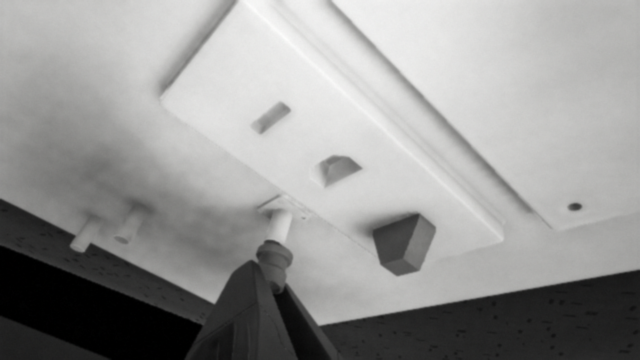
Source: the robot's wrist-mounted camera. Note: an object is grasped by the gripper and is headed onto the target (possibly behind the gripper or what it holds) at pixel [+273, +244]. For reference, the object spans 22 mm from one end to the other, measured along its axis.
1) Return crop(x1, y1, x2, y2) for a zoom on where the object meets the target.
crop(230, 220, 330, 320)
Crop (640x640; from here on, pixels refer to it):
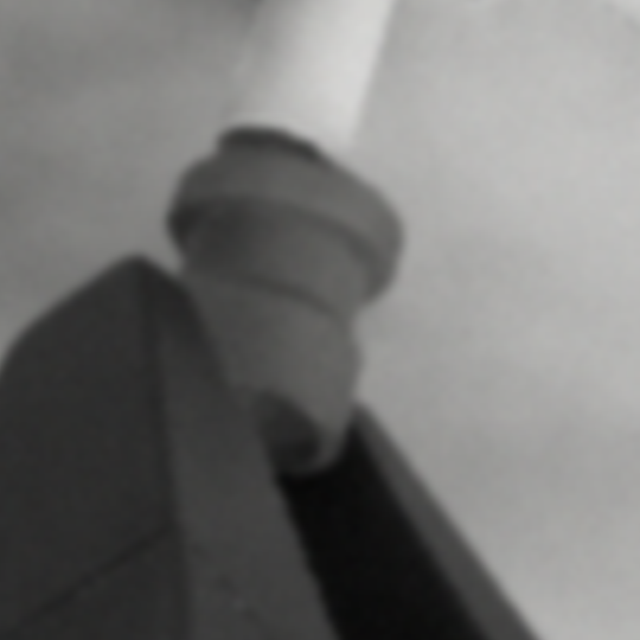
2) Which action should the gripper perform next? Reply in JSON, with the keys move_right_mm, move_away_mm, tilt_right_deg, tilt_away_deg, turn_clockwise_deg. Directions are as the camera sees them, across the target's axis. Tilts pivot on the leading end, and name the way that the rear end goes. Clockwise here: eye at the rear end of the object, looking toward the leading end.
{"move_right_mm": -1.9, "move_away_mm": -1.9, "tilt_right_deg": -1, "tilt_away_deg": 1, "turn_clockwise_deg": 0}
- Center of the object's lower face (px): (292, 208)
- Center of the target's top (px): (276, 158)
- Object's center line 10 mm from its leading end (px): (251, 351)
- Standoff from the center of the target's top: 2.0 mm
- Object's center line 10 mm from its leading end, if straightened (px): (247, 351)
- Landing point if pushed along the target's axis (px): (301, 180)
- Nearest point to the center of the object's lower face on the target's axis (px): (267, 186)
